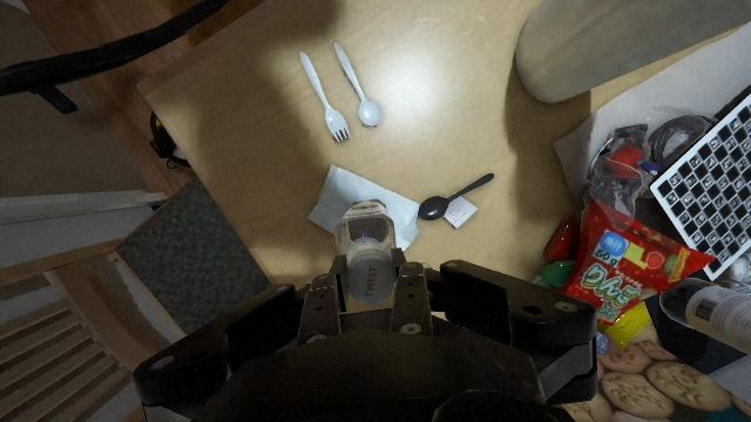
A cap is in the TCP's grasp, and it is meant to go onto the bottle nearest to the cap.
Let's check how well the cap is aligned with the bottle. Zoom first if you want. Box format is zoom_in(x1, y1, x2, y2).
zoom_in(290, 170, 410, 290)
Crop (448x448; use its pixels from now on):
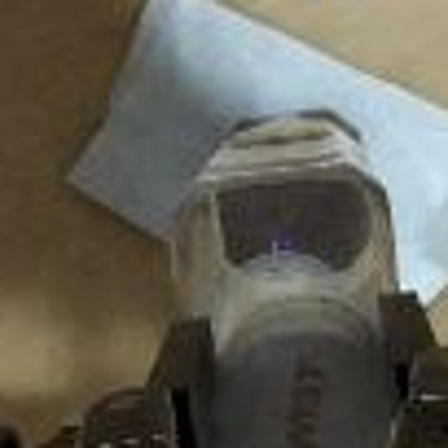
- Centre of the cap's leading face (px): (304, 378)
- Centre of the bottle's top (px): (280, 355)
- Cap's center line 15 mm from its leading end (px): (304, 406)
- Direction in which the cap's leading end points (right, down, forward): [-0.01, -0.07, 1.00]
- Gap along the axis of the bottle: 17 mm
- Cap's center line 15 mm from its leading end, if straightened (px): (304, 413)
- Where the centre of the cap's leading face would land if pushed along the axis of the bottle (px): (304, 346)
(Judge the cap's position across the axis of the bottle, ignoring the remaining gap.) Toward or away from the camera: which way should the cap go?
Away from the camera
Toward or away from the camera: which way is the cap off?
Toward the camera
